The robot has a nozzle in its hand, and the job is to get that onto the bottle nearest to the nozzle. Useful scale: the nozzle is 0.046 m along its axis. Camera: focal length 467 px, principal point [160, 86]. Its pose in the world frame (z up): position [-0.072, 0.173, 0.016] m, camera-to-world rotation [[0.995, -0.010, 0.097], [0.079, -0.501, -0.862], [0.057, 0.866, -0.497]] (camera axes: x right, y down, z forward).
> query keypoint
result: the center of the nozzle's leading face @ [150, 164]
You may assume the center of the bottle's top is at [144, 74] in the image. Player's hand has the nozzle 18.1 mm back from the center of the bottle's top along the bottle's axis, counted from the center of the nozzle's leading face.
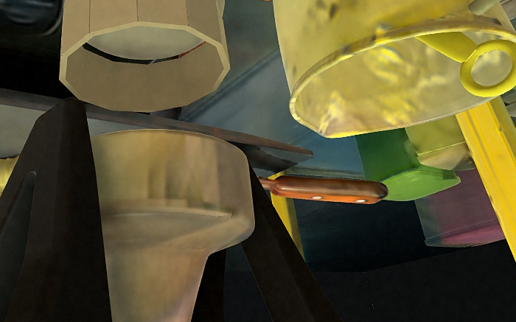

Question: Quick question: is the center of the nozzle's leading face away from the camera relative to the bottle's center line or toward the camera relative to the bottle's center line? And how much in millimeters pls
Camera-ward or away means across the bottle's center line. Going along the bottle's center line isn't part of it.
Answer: Away, 10.1 mm

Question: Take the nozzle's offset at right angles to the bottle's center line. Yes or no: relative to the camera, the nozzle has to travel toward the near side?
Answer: Yes

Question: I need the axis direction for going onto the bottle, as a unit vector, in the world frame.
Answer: [0.00, 0.00, -1.00]
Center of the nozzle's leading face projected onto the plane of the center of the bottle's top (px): [146, 95]
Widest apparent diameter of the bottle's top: 168 px
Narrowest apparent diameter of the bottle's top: 89 px

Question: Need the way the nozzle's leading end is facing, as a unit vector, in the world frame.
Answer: [0.00, -0.02, -1.00]

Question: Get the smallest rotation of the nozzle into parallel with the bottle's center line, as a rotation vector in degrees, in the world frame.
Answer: [1, 0, 0]
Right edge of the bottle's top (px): [228, 70]
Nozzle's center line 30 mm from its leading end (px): [157, 309]
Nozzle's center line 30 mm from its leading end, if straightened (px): [157, 309]
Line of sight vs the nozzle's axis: 68.5 degrees
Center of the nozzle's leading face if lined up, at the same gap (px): [147, 147]
